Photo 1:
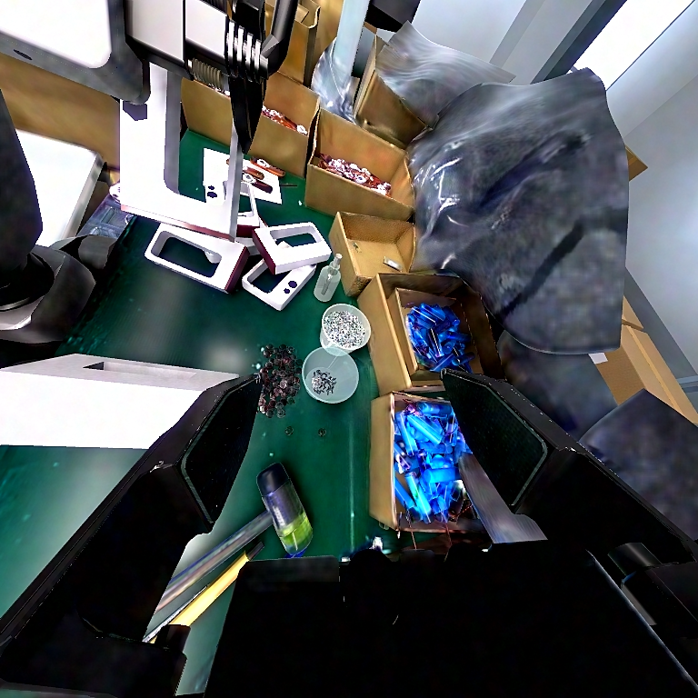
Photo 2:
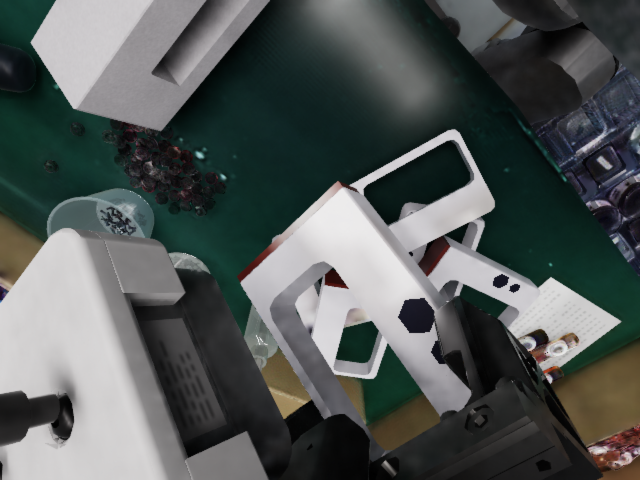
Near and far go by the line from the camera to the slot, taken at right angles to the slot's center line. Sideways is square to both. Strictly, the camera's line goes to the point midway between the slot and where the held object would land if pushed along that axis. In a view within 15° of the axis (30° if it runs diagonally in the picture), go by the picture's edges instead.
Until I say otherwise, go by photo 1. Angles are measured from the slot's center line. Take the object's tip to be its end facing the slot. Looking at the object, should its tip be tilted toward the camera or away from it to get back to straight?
toward
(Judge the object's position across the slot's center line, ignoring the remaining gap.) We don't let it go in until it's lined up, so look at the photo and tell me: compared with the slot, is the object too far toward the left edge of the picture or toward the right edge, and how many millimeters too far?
Toward the right edge, 12 mm
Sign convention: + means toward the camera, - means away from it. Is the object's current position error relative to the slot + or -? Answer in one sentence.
The error is +.
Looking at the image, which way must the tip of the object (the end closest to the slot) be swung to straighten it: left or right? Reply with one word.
left
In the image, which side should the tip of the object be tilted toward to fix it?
Left
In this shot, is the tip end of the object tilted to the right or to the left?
It's tilted to the right.
